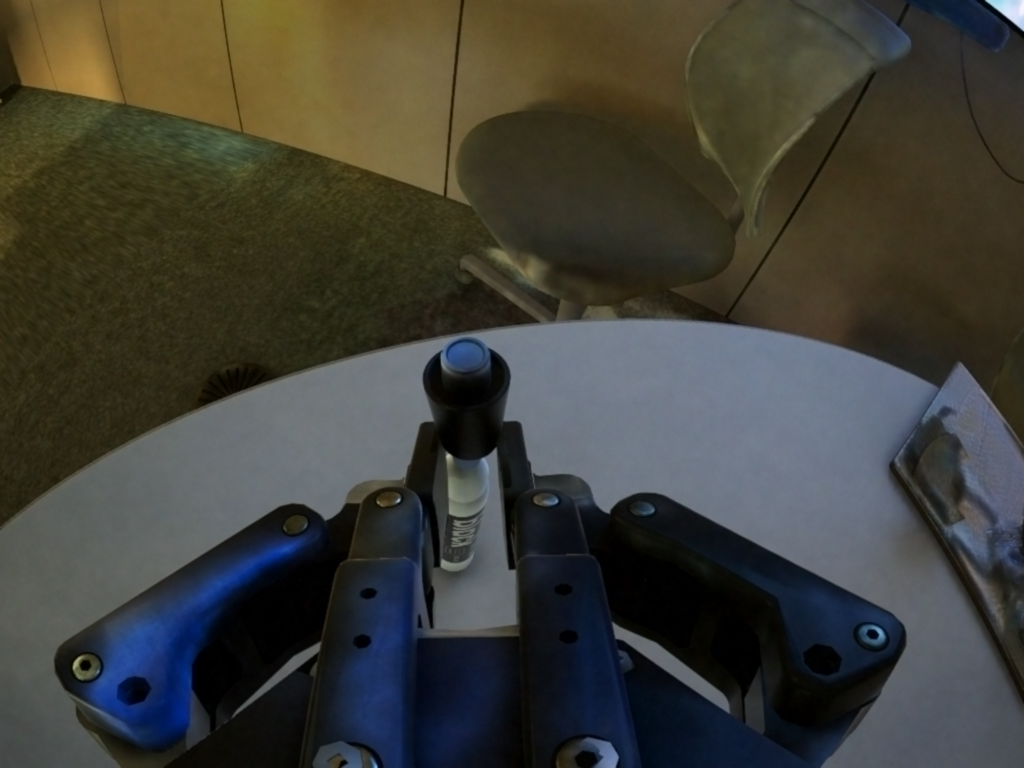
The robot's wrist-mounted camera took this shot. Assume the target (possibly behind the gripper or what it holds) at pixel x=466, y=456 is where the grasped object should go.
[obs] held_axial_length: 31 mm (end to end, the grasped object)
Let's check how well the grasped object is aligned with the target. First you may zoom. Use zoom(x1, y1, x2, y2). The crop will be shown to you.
zoom(390, 340, 550, 500)
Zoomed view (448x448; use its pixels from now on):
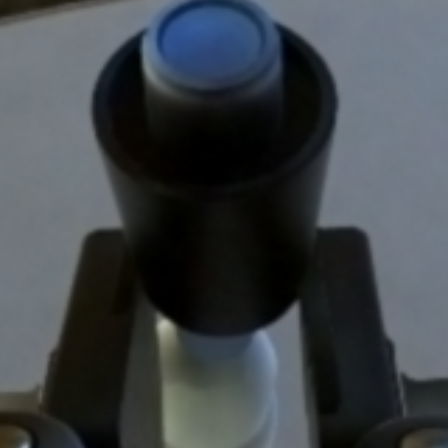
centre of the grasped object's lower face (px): (223, 266)
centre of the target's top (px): (214, 326)
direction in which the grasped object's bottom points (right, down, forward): [-0.03, 0.63, 0.78]
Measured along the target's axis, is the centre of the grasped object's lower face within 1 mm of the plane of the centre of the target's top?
no
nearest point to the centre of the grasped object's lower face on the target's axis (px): (226, 247)
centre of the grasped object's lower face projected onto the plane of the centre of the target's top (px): (212, 344)
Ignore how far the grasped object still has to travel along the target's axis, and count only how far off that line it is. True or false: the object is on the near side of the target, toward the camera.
True
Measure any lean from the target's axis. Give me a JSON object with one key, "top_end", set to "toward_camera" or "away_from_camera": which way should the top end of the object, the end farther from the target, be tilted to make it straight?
{"top_end": "toward_camera"}
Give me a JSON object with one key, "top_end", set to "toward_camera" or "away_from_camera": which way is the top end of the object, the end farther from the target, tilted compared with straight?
{"top_end": "away_from_camera"}
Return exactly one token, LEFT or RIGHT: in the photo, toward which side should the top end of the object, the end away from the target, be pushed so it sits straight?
RIGHT
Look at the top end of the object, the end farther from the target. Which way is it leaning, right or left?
Left
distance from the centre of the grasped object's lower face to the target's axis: 2.0 mm
